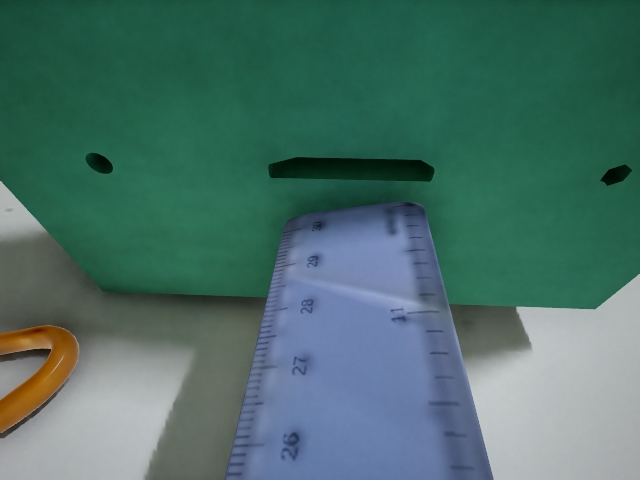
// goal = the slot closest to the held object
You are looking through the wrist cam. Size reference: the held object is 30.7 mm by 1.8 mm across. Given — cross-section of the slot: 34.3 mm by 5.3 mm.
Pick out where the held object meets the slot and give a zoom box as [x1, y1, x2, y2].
[190, 70, 530, 410]
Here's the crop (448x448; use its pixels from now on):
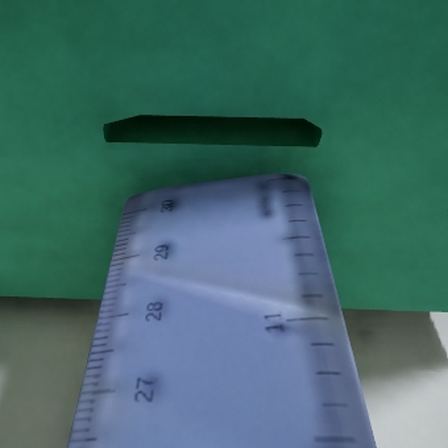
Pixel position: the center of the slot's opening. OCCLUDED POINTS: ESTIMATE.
(211, 130)
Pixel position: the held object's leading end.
(209, 183)
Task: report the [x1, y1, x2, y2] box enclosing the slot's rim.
[104, 114, 321, 146]
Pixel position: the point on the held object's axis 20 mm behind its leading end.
(208, 275)
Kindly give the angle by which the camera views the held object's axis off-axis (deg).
38
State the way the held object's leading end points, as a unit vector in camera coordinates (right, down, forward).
[0.07, -0.69, 0.72]
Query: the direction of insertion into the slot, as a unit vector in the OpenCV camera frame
[0.05, -0.74, 0.67]
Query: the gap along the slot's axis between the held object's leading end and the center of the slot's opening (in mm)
2.1
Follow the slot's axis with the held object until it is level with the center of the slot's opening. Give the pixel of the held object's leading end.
(209, 175)
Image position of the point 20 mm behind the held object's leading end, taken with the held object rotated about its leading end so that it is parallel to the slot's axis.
(211, 282)
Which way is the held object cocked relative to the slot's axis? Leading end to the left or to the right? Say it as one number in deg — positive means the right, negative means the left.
1
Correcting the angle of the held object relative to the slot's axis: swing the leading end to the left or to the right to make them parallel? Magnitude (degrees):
1° left
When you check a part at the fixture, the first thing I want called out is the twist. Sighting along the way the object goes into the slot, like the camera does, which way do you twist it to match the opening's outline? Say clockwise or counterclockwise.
clockwise
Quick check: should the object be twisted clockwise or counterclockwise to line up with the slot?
clockwise
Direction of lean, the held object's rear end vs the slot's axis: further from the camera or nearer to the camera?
Nearer
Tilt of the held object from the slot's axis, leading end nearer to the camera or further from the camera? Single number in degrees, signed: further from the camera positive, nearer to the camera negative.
4
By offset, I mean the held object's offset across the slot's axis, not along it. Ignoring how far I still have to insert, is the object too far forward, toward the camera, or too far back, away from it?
It's too far back.
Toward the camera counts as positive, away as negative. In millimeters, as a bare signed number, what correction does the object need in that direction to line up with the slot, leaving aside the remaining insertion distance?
9.2
